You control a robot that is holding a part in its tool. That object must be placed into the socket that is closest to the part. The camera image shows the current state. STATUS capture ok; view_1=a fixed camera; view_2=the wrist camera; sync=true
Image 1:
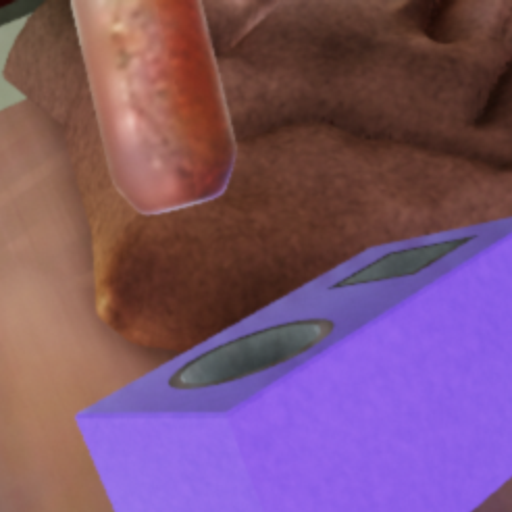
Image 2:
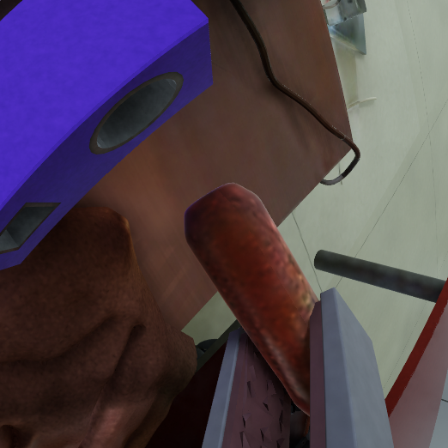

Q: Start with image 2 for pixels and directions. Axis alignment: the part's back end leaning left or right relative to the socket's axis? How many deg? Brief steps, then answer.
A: Leading end at [207, 194]
30 mm back along its center line: [278, 312]
If it were straight, that would be at [296, 299]
The difference has a component of 22.1 px left
At about 4.48 px/mm, that's 22.1 / 4.48 = 4.9 mm
Its back end leans asin(4.9 / 30) = 9° that way, so its leading end points right
Answer: 9 deg left
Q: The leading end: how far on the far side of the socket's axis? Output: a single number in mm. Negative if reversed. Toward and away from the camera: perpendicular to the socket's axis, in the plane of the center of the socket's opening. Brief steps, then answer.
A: Image 2: leading end at [207, 194], socket at [137, 114]
Image 1: leading end at [183, 206], socket at [248, 352]
Let g be the gap along the axis, d the offset away from image 2's camera, and s the offset to the right in image 2
s ≈ 0.4 mm
In image 2 it looks 22.5 mm out along the axis: 0.94 g + 0.34 d = 22.5
In image 1 it looks -1.3 mm across the axis (right is positive): -0.63 d - 0.78 s = -1.3
Solving: g = 23.4 mm, d = 1.6 mm
Answer: +1.6
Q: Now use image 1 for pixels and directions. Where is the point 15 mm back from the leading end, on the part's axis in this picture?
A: [159, 103]
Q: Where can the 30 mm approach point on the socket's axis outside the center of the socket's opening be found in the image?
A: [175, 159]
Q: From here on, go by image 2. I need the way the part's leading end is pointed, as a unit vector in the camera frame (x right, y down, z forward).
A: [-0.50, -0.85, -0.16]
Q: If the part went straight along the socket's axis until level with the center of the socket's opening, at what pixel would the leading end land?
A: [140, 114]
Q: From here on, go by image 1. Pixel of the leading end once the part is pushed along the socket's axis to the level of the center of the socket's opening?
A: [239, 354]
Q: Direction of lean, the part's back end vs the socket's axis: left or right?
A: Right
